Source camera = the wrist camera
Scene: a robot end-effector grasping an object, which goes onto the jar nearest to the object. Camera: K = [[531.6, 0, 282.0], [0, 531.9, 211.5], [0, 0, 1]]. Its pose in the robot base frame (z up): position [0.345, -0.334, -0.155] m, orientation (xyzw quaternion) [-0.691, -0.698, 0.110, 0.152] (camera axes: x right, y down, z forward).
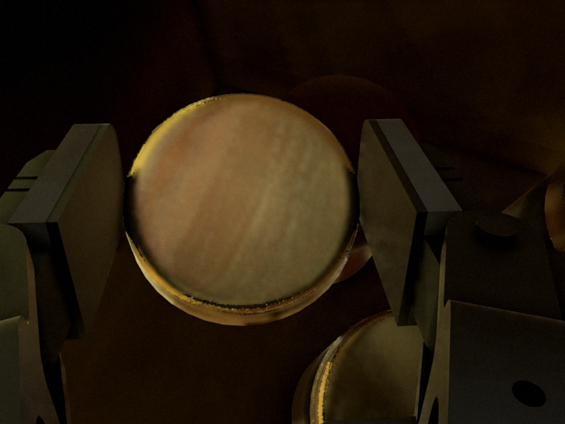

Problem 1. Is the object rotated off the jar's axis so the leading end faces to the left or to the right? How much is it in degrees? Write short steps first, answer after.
Leading end at [243, 211]
10 mm back along its center line: [242, 194]
If it were straight, that would be at [243, 193]
The difference has a component of 0.2 px to the left
At about 4.8 px/mm, that's 0.2 / 4.8 = 0.0 mm
Its rear end leans asin(0.0 / 10) = 0° that way
=> 0°
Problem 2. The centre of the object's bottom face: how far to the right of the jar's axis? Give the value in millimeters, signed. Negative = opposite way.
-20.9
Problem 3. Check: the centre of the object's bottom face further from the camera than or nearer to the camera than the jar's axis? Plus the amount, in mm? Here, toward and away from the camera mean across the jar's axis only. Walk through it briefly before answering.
Leading end at [243, 211], jar at [343, 139]
Gap along the axis ≈ 18.3 mm
Pushed straight on, it lands at [244, 237]
Its miss has a component of 115.8 px nearer to the camera
Scale that way ≈ 3.38 px/mm
Offset = 115.8 / 3.38 = 34.3 mm
=> 34.3 mm nearer
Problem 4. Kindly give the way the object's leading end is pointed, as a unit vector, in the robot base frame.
[-0.02, 0.01, -1.00]
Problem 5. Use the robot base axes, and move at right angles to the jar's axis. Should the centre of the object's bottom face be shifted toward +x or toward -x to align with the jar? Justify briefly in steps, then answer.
Move to the right ≈ 20.9 mm, along [0.20, 0.98, 0.00]
Move further from the camera ≈ 34.2 mm, along [-0.98, 0.20, 0.00]
x: 20.9 × 0.2 + 34.2 × -0.98 = -29.3 mm
=> -x
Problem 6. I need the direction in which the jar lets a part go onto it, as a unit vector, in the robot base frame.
[0.00, 0.00, -1.00]
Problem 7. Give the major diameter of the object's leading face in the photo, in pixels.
228
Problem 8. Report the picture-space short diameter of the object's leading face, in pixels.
213
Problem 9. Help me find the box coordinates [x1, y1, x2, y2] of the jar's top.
[267, 75, 419, 210]
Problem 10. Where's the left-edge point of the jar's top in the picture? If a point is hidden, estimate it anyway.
[267, 123]
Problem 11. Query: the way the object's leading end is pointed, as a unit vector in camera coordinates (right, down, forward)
[-0.05, 0.34, 0.94]
